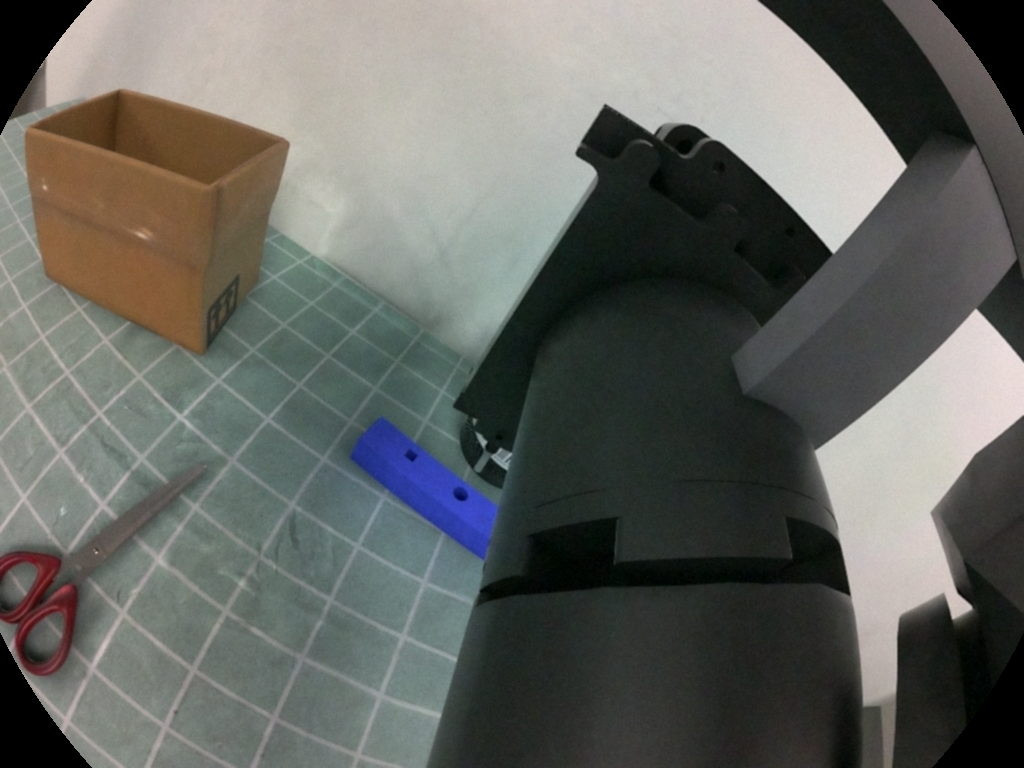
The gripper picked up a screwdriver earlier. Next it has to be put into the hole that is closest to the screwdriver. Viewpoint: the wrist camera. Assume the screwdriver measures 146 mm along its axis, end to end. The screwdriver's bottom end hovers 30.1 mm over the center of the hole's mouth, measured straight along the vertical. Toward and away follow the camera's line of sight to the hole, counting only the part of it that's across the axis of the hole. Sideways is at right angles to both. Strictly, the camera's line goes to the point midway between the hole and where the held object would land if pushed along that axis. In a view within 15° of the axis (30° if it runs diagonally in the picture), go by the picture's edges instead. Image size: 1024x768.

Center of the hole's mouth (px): x=460, y=493
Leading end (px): x=476, y=470
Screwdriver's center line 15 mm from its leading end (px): x=489, y=451
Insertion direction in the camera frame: [-0.53, 0.61, 0.59]
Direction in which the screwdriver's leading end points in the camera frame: [-0.50, 0.81, 0.31]
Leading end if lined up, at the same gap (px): x=483, y=472
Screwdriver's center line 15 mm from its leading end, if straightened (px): x=489, y=458
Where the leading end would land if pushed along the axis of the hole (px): x=454, y=491

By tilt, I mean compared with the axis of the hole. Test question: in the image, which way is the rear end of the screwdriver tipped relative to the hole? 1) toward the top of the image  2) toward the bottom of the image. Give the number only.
1

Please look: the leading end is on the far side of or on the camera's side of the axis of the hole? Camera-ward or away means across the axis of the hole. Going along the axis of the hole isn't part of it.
Camera's side

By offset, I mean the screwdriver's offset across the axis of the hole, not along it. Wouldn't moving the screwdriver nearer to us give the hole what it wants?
No

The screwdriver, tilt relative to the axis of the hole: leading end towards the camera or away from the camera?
Towards

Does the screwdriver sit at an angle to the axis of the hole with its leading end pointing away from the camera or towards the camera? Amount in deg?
Towards, 16.5°
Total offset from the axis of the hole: 4 mm
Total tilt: 19.7°
